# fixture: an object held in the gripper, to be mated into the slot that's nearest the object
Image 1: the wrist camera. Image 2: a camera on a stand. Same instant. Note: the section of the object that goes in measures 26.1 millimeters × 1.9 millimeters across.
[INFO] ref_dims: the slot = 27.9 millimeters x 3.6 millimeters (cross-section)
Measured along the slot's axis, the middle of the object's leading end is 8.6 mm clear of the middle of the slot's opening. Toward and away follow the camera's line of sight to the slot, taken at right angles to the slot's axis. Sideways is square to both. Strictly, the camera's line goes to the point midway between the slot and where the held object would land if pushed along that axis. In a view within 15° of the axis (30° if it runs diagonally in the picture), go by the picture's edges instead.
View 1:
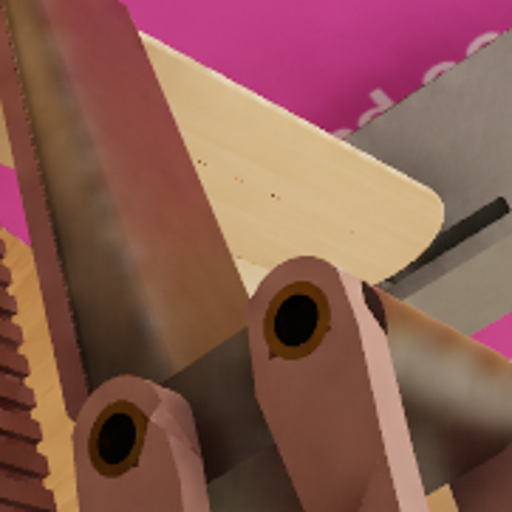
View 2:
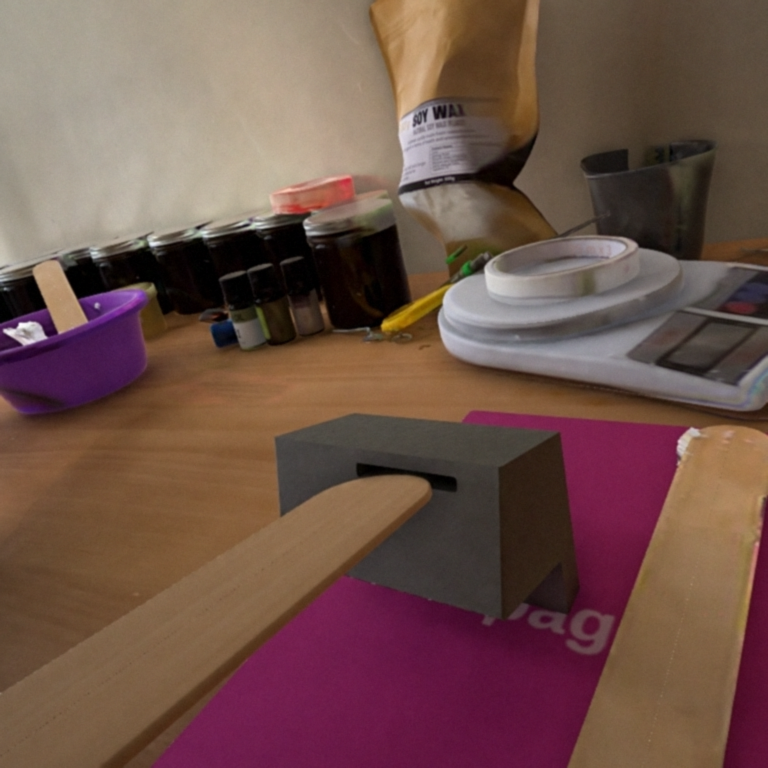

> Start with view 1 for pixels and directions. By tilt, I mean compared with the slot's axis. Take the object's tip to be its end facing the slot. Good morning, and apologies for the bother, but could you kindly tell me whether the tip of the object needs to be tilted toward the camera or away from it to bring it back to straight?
Away
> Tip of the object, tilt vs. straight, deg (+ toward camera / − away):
6°
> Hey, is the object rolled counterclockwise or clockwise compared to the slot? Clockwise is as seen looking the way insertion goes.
Counterclockwise
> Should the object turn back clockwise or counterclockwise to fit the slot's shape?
clockwise
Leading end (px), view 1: (411,257)
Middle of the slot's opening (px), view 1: (442,243)
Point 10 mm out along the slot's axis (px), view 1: (421,230)
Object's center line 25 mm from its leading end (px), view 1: (338,222)
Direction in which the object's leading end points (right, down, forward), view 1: [0.60, 0.36, 0.72]
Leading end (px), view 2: (397,477)
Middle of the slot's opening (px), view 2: (403,476)
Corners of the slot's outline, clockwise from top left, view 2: (355,462), (456,477), (457,493), (356,476)
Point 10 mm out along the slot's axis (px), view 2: (378,488)
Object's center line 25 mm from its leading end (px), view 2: (331,524)
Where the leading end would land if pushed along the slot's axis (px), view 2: (418,467)
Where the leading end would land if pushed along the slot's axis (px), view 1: (429,267)
